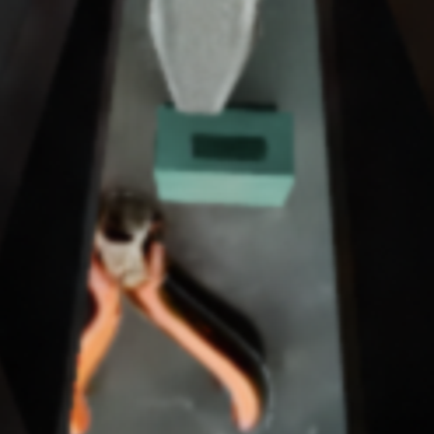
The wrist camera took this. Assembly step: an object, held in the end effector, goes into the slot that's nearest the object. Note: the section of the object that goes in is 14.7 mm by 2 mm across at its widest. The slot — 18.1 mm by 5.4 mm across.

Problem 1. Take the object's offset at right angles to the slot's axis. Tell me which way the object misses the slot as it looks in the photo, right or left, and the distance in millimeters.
Left, 6.7 millimeters
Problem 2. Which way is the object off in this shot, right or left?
It's off to the left.
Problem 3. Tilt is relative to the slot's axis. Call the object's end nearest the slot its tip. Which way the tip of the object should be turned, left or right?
It should be turned to the right.
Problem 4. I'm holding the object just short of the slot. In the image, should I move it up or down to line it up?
down
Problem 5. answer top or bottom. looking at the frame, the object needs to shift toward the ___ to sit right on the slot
bottom
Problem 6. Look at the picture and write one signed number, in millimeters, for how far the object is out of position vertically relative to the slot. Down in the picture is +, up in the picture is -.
-2.5 mm
